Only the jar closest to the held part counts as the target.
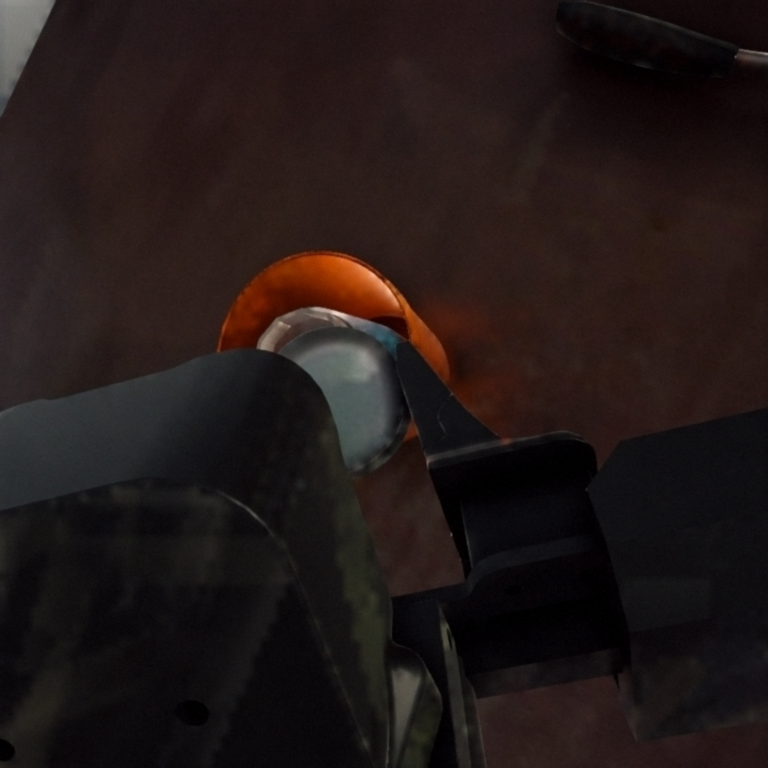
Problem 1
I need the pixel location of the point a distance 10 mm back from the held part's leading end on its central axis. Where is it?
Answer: (331, 399)

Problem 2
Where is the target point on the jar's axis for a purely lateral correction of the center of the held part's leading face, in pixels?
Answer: (283, 359)

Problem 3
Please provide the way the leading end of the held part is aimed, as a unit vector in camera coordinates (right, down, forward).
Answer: [0.19, 0.26, 0.95]

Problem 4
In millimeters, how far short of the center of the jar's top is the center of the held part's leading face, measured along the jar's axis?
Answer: 13 mm

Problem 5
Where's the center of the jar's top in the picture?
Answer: (302, 364)

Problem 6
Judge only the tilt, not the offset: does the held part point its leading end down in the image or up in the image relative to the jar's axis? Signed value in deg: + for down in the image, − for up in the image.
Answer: 11

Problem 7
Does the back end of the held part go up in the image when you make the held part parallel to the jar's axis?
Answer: No

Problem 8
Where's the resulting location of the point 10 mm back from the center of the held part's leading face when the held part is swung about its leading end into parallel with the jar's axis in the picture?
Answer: (326, 405)

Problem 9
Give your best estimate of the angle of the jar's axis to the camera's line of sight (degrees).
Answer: 27°

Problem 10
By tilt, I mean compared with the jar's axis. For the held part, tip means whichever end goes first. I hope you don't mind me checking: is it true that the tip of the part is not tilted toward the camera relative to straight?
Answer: Yes

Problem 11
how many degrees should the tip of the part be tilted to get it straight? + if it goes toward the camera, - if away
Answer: +6°

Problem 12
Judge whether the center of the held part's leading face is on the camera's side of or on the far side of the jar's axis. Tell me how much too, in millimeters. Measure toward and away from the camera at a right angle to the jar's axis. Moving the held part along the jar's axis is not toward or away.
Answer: Camera's side, 22 mm

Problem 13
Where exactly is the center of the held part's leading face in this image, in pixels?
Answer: (340, 407)

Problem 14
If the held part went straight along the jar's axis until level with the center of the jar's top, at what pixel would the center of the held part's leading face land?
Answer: (356, 410)
